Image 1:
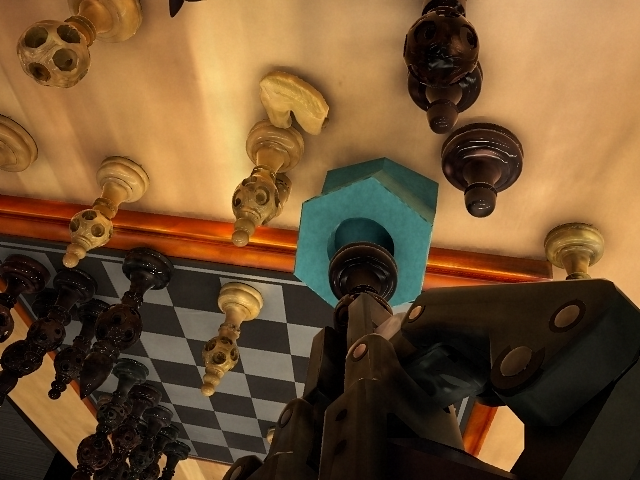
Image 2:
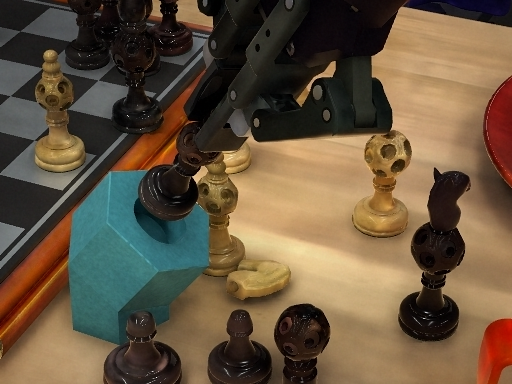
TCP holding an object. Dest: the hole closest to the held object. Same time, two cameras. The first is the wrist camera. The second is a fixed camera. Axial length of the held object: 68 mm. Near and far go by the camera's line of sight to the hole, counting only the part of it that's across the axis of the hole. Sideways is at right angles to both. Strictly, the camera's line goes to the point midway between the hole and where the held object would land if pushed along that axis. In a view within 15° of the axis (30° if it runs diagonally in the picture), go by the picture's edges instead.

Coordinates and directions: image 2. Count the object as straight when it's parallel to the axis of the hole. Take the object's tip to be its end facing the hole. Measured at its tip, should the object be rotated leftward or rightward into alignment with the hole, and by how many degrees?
Leftward, 7°
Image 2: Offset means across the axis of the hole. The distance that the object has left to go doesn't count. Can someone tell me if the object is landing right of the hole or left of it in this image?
It's landing left of it.
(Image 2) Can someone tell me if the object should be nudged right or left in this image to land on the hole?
It should be nudged right.
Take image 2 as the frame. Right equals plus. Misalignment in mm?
-5.2 mm
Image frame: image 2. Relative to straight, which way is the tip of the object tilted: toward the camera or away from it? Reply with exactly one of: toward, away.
away
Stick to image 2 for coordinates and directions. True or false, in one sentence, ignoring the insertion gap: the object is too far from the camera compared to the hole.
False, it is not too far from the camera.
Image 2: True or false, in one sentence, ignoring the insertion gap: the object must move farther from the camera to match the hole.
True, it must move farther from the camera.
